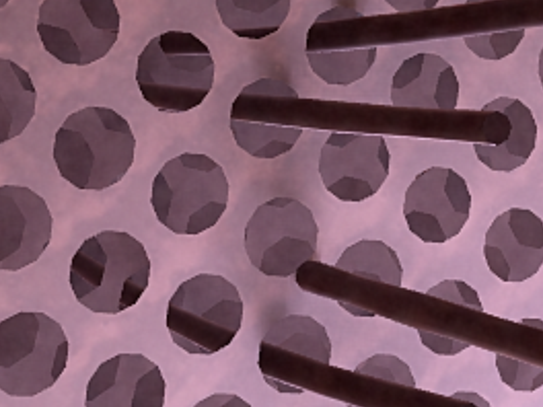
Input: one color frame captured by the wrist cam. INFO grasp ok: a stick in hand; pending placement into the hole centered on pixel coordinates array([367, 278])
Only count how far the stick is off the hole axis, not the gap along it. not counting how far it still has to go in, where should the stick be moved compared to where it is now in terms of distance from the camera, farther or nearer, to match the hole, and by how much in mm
farther, 6 mm

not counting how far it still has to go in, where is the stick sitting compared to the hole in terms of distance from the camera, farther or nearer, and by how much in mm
nearer, 6 mm

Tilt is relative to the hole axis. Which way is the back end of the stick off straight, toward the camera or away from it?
Toward the camera, by 7°.

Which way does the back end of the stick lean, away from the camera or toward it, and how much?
Toward the camera, 7 degrees.

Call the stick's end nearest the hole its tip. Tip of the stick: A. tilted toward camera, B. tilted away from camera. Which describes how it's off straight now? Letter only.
B
